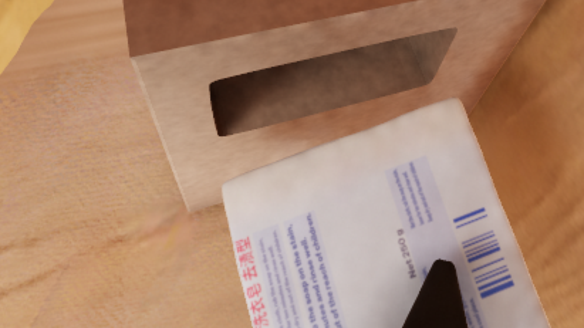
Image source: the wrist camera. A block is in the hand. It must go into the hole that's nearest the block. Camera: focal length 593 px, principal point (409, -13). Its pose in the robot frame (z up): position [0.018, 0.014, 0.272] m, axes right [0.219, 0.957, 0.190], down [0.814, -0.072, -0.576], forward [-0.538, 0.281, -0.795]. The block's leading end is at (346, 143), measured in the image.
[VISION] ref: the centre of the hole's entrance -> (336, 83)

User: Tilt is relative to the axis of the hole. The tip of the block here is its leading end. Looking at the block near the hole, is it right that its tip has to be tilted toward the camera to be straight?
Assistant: No

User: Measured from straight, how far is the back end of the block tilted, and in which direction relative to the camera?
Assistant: 8°, away from the camera

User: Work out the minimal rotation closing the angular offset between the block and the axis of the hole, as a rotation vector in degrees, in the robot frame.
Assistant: [1, -8, -2]

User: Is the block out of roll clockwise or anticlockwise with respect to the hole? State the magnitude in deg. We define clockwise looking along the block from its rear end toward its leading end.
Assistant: Anticlockwise, 16°

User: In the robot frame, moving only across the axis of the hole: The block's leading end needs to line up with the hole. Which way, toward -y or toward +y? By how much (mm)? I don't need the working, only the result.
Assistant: +y, 0.3 mm

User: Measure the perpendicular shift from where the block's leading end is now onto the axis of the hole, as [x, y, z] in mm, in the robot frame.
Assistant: [0.0, 0.3, 10.7]

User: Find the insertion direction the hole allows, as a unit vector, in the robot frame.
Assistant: [-0.99, -0.13, 0.00]

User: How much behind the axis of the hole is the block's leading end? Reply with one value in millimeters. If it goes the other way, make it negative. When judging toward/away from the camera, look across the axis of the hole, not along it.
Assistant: 10.3

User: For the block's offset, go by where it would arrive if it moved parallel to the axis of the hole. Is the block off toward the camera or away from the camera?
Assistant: away from the camera

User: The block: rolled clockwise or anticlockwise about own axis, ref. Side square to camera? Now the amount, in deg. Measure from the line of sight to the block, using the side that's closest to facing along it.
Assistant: Anticlockwise, 4°

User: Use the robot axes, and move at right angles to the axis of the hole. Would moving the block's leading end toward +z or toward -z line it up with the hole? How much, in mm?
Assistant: +z, 10.7 mm

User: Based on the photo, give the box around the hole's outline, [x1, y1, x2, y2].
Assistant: [206, 24, 460, 139]

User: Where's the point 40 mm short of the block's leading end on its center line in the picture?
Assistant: (390, 278)

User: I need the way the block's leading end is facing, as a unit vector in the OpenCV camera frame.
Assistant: [-0.35, -0.86, 0.37]

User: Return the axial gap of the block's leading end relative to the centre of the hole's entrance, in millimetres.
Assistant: 15.7 mm

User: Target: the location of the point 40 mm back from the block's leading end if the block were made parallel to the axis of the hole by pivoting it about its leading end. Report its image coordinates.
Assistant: (388, 278)

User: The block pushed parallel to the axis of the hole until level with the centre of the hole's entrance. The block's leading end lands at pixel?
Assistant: (332, 98)
